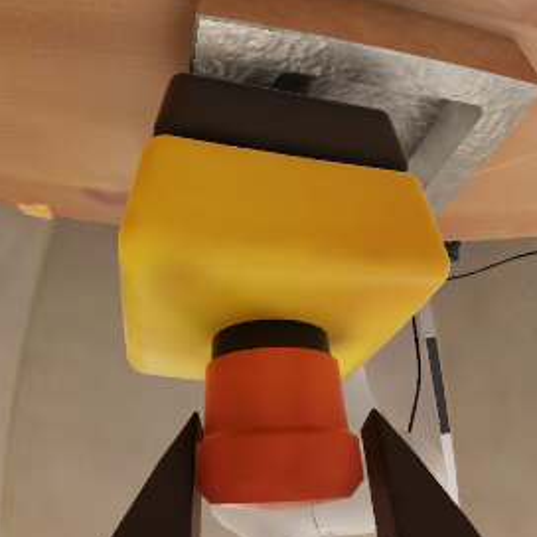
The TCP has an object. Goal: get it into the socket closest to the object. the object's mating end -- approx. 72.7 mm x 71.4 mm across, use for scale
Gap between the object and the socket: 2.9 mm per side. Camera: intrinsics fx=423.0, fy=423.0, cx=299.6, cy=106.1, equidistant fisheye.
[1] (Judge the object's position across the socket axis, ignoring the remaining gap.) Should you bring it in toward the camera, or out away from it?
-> Out away from it
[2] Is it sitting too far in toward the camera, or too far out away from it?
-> Too far in toward the camera
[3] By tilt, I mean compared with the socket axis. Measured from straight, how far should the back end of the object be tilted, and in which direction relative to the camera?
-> 9°, away from the camera
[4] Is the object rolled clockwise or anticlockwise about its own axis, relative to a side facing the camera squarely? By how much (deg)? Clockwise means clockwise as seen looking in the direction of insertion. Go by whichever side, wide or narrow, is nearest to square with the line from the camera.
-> clockwise, 12°
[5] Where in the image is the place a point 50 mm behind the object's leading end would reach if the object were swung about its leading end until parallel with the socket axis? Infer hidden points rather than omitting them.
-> (263, 303)
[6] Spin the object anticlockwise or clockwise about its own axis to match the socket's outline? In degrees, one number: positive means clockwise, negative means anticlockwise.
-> -1
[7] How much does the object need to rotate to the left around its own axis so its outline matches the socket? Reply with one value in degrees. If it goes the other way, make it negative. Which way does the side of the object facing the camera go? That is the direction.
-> 1
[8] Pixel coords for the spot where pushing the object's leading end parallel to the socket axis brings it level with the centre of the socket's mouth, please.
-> (262, 153)
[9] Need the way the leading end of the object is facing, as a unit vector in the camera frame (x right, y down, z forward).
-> [-0.06, -0.58, 0.81]
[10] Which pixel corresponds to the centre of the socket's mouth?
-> (354, 161)
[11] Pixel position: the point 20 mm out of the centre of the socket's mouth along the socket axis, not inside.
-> (361, 205)
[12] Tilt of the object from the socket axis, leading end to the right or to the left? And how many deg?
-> left, 1°
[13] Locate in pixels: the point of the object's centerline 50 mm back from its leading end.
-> (263, 292)
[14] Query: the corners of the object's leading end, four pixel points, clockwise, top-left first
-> (173, 66), (390, 109), (326, 238), (160, 214)
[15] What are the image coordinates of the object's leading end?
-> (262, 169)
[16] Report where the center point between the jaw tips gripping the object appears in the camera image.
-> (276, 424)
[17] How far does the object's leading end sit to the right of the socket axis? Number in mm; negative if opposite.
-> -34
